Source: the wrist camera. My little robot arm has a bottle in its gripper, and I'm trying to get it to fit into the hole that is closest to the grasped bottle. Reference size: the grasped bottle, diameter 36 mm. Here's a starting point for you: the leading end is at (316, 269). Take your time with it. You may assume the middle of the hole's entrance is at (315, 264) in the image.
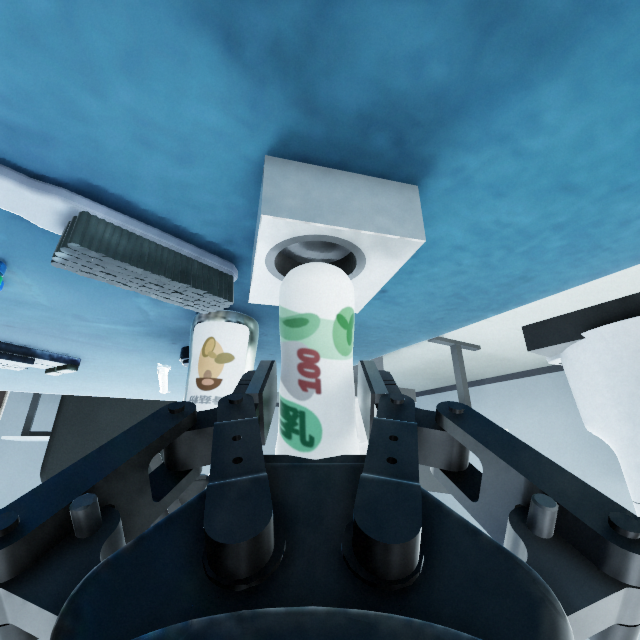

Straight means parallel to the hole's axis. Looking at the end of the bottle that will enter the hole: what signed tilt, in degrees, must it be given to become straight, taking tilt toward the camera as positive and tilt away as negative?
-7°
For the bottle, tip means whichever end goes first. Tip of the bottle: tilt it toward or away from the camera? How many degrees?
Away, 7°
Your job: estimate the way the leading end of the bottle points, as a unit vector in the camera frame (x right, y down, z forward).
[-0.01, -0.97, 0.25]
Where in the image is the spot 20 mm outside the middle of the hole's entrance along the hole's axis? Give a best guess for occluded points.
(315, 301)
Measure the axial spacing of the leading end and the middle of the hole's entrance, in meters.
0.0024
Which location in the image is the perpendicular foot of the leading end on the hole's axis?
(315, 269)
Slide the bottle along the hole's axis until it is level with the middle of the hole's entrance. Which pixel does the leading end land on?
(316, 265)
